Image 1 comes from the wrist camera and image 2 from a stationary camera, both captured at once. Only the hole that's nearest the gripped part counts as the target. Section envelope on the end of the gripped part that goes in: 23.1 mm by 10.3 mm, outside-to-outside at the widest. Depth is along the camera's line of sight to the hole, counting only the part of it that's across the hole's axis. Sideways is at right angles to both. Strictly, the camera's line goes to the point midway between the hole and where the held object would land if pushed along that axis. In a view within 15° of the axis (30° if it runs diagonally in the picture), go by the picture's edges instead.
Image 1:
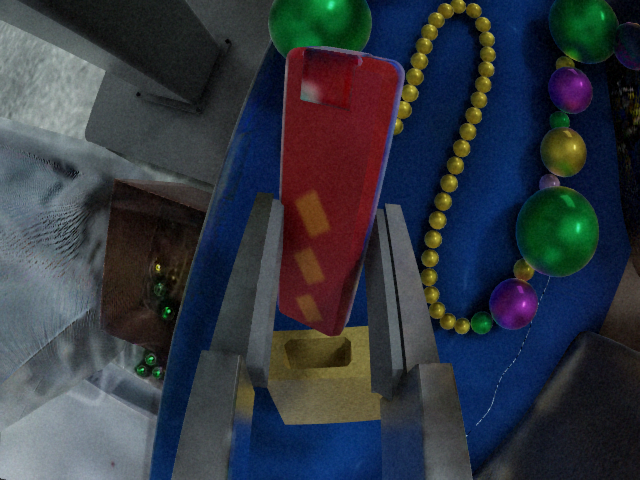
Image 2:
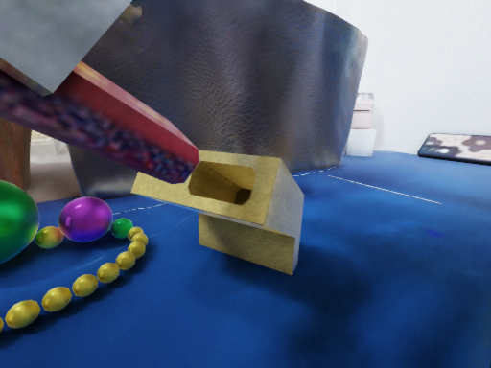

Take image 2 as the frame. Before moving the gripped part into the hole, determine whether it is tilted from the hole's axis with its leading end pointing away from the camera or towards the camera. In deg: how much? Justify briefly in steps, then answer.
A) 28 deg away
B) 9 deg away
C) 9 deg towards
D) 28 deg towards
If it were straight, the gripped part would be seen about 47° from end-on
It's seen about 56° from end-on
Its back end leans 56 - 47 = 9° away from the camera, so its leading end points towards the camera
Final answer: C
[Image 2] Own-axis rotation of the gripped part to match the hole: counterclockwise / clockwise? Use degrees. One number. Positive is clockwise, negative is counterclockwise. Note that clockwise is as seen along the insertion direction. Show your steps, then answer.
Across its leading end, its midline runs from (167, 166) to (187, 139)
Matched to the hole, that would run from (171, 169) to (182, 137)
So it's rolled about 29° clockwise
Final answer: -29
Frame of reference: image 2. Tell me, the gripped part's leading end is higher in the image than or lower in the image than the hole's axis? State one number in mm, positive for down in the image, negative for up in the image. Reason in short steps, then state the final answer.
Leading end at (177, 153), hole at (219, 181)
Gap along the axis ≈ 23.7 mm
Pushed straight in, it lands at (220, 179)
Its miss has a component of 1.7 px up in the image
Scale that way ≈ 2.77 px/mm
Offset = 1.7 / 2.77 = 0.6 mm
Final answer: -0.6
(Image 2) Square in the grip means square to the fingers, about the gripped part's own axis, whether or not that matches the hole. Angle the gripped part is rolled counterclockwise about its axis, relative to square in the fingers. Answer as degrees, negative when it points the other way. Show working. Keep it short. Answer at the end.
Across its leading end, its midline runs from (167, 166) to (187, 139)
Square in the fingers, that would run from (171, 169) to (182, 137)
So it's rolled about 27° clockwise
Final answer: -27
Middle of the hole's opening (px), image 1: (317, 352)
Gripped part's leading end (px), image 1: (312, 317)
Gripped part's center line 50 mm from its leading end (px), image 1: (329, 183)
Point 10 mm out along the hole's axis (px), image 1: (315, 338)
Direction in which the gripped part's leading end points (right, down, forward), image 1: [-0.10, 0.77, 0.63]
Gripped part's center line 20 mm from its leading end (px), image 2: (97, 109)
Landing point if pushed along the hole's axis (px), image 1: (317, 354)
